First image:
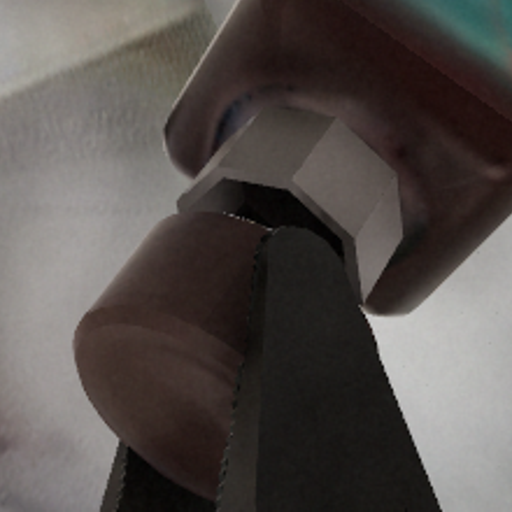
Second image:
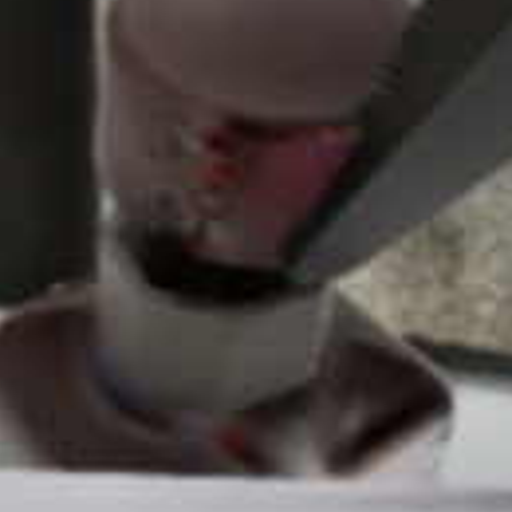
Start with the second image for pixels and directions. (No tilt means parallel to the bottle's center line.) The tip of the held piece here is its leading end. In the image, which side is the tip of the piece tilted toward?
Left
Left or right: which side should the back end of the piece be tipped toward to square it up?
Left
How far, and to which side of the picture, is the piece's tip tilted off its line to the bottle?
5° to the left
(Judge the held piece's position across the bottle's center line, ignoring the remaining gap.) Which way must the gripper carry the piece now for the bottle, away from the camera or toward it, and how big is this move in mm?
Toward the camera, 1.6 mm.
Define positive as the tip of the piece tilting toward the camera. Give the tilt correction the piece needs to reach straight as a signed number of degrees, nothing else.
4
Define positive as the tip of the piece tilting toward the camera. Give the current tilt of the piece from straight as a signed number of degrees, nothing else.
-4
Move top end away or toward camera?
away
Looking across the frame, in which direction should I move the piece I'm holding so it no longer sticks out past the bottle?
To the left.
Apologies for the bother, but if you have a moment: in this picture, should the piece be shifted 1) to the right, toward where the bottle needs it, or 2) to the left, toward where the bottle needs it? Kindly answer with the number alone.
2
